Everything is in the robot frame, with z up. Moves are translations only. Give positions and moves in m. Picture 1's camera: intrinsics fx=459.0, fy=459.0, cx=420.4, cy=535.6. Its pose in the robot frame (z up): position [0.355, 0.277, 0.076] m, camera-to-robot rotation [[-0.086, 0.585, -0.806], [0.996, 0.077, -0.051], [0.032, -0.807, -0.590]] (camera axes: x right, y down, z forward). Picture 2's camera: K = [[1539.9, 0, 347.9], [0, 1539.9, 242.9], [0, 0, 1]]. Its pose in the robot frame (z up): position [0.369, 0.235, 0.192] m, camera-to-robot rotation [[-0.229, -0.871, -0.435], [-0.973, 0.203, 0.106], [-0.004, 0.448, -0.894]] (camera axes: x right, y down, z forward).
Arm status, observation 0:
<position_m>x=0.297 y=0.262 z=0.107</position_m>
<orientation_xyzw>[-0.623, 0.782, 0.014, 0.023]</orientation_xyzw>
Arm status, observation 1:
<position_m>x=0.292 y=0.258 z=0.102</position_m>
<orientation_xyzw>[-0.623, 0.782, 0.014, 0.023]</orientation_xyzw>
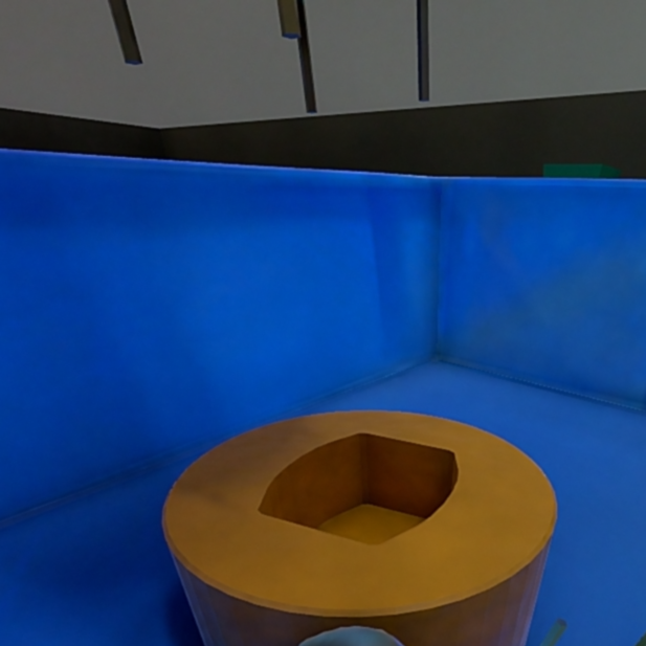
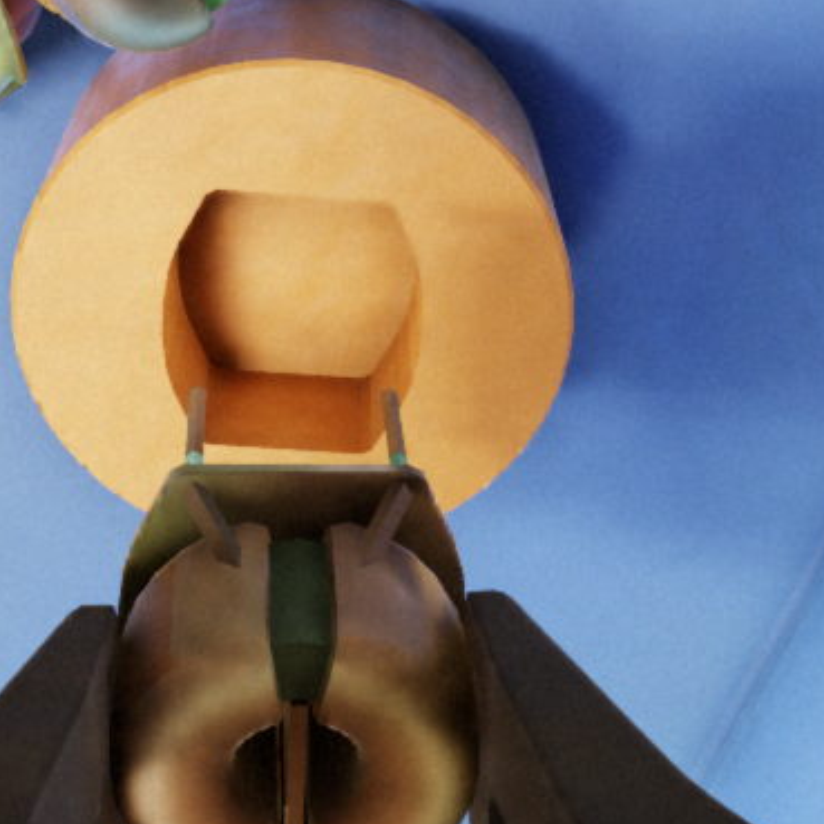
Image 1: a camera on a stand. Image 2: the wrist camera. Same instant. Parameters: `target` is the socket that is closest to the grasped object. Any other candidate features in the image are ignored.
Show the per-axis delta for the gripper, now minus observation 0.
x=-0.005 y=-0.004 z=-0.005

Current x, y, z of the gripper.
x=0.292 y=0.258 z=0.102

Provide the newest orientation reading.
[-0.623, 0.782, 0.014, 0.023]

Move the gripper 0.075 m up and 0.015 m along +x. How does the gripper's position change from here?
x=0.015 y=0.000 z=0.075
